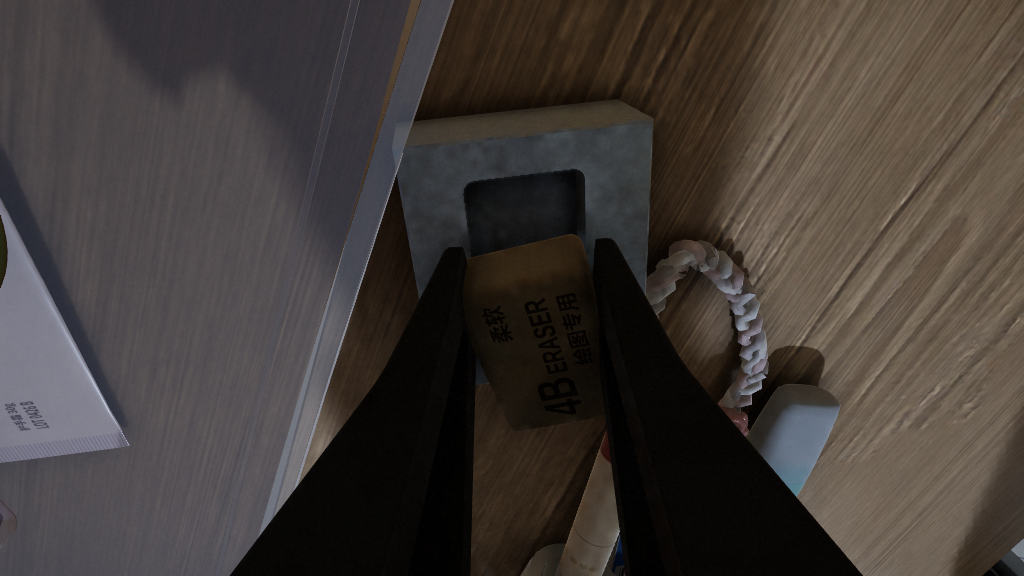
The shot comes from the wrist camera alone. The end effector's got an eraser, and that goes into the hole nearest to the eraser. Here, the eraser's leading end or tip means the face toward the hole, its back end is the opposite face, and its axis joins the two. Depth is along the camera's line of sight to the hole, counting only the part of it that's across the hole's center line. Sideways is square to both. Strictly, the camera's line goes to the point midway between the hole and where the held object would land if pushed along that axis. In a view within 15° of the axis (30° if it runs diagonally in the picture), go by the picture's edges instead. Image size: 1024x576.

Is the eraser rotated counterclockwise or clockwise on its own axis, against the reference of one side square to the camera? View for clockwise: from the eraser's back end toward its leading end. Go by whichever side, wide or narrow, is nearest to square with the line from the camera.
counterclockwise
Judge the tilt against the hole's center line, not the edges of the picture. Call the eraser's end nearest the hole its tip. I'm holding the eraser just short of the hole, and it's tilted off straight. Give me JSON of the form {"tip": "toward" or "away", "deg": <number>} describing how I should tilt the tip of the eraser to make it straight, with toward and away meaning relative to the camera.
{"tip": "away", "deg": 5}
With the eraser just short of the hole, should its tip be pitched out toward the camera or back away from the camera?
Back away from the camera
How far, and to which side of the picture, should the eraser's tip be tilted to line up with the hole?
12° to the left
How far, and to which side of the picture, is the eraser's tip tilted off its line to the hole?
12° to the right
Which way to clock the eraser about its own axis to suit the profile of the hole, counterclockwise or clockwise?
clockwise
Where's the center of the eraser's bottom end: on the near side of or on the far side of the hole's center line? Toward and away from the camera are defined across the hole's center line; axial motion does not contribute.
far side
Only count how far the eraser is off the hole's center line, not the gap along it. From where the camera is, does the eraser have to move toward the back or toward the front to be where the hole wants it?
front
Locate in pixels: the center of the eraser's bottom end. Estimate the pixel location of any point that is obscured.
[542, 317]
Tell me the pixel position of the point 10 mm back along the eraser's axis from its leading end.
[543, 349]
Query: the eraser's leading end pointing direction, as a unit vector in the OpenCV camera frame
[0.02, -0.59, 0.80]
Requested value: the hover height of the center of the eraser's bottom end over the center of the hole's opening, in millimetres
12
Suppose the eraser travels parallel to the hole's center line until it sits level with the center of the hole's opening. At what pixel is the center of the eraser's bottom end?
[532, 291]
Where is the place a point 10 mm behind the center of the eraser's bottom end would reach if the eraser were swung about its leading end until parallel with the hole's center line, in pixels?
[551, 343]
